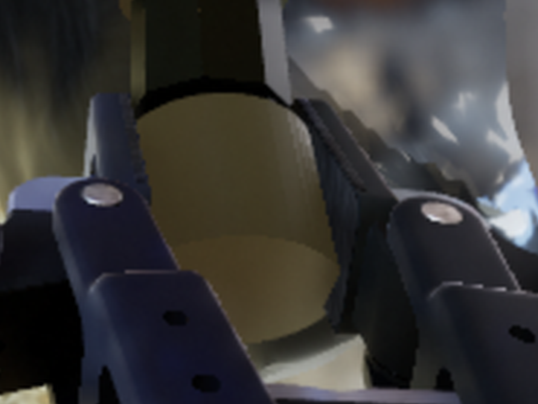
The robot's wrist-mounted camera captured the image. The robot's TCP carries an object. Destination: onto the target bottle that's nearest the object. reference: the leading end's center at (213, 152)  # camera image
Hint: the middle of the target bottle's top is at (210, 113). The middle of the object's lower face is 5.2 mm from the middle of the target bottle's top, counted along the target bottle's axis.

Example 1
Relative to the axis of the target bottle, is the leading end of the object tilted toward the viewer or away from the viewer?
away
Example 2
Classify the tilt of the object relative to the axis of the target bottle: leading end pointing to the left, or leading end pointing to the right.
left
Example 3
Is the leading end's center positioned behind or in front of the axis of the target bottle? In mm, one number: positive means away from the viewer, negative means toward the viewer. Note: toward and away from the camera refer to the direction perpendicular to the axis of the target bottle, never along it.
4.0
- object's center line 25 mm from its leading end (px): (231, 291)
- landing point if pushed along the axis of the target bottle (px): (211, 124)
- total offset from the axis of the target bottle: 4.0 mm
